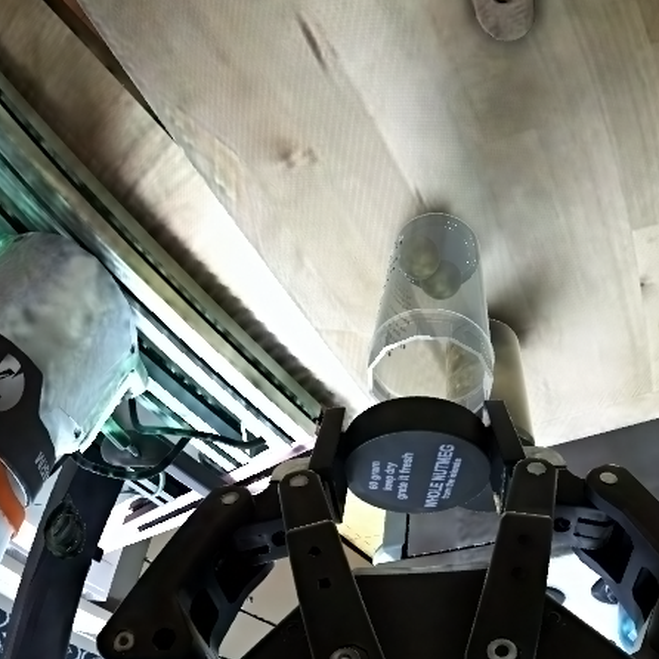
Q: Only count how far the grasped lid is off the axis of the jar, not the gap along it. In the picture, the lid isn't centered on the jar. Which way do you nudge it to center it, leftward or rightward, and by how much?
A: Rightward, 3.6 mm
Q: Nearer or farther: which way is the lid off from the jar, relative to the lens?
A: Farther
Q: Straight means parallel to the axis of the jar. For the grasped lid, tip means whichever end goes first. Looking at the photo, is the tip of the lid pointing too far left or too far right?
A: It's pointing too far left.
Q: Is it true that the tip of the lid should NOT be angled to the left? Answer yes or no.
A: yes
